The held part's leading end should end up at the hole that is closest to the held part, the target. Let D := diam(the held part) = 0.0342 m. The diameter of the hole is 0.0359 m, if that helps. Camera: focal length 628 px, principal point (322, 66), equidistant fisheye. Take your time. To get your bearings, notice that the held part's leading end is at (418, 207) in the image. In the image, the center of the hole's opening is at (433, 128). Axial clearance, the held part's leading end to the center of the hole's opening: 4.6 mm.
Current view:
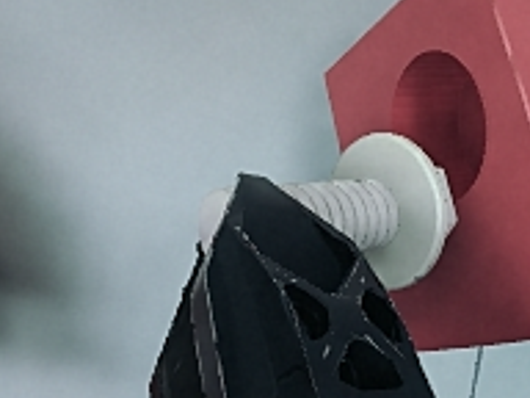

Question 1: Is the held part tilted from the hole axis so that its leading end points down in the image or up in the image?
down
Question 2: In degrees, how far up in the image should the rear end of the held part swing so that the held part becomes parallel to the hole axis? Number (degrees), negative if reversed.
-1.8
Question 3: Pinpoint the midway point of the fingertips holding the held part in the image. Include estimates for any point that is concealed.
(234, 212)
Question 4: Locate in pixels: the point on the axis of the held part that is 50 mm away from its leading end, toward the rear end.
(233, 228)
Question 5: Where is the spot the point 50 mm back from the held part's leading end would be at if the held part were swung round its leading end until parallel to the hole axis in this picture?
(207, 234)
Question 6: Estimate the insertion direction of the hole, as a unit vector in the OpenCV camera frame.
[0.88, -0.01, 0.47]
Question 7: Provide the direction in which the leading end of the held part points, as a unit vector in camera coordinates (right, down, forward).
[0.75, 0.07, 0.65]
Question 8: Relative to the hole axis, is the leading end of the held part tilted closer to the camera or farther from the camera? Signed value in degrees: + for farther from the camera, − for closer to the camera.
13.7
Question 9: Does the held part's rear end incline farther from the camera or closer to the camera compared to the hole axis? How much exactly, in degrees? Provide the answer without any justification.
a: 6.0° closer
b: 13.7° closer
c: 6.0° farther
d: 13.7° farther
b
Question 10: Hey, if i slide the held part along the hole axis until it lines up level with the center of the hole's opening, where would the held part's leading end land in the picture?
(434, 204)
